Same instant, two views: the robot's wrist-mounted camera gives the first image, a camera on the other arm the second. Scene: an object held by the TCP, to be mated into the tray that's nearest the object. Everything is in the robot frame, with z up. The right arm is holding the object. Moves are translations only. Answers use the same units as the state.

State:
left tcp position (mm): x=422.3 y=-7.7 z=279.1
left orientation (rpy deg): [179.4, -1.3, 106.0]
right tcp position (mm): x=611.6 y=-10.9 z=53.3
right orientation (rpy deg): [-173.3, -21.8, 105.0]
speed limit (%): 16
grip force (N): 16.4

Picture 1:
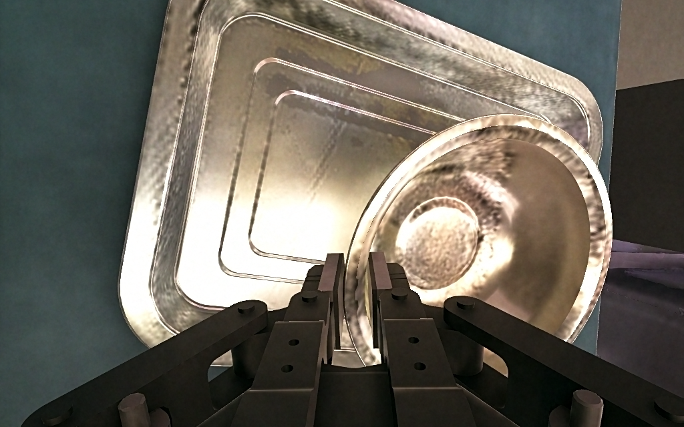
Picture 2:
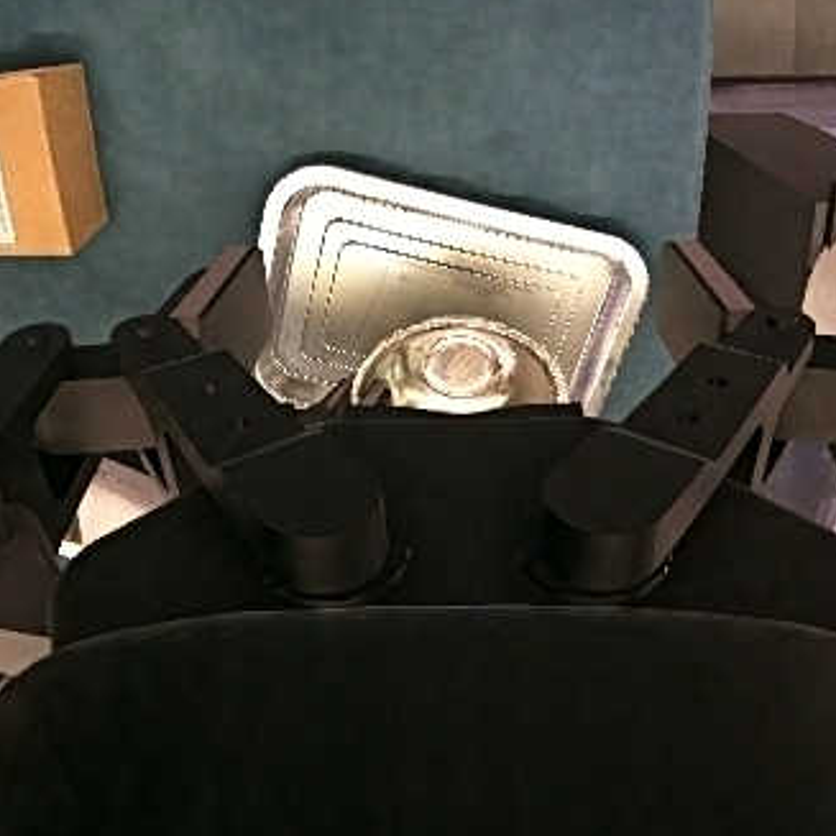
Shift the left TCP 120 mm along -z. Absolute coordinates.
x=422.3 y=-7.7 z=159.1
